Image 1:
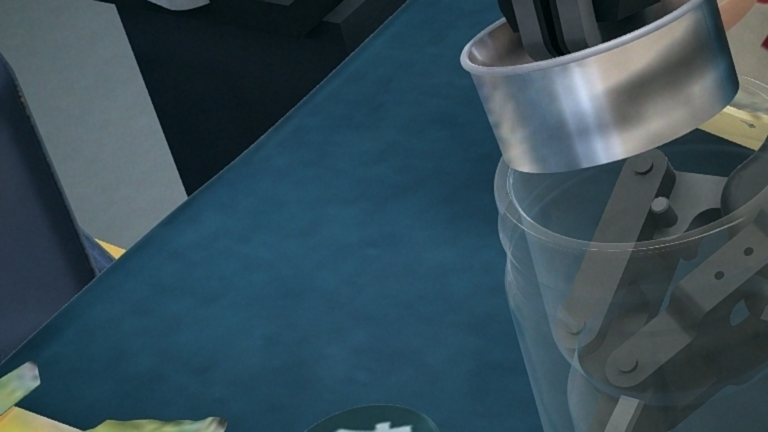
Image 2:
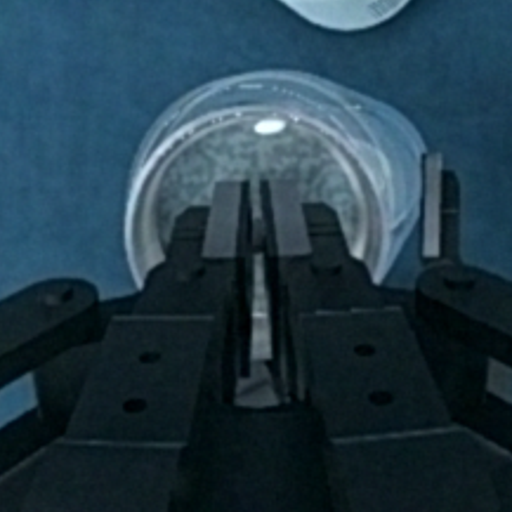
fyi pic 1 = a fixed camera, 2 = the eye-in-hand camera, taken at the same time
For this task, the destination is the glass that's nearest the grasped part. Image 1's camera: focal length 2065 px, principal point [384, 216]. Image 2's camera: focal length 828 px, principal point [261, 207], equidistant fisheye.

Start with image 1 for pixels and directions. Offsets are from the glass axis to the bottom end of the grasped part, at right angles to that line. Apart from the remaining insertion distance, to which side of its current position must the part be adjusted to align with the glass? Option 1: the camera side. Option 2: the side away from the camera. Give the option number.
1

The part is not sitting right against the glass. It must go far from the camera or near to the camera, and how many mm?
Near to the camera, by 2 mm.

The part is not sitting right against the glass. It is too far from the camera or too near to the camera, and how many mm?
Too far from the camera, by 2 mm.

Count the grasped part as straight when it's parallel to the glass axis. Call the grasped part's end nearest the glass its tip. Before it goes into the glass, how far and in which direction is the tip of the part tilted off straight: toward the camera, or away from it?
16.3° toward the camera

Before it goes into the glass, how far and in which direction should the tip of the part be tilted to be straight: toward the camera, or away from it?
16.3° away from the camera

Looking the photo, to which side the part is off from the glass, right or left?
Left

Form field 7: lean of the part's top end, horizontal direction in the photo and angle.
Left, 5.7°

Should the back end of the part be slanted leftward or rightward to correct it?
It should be slanted rightward.
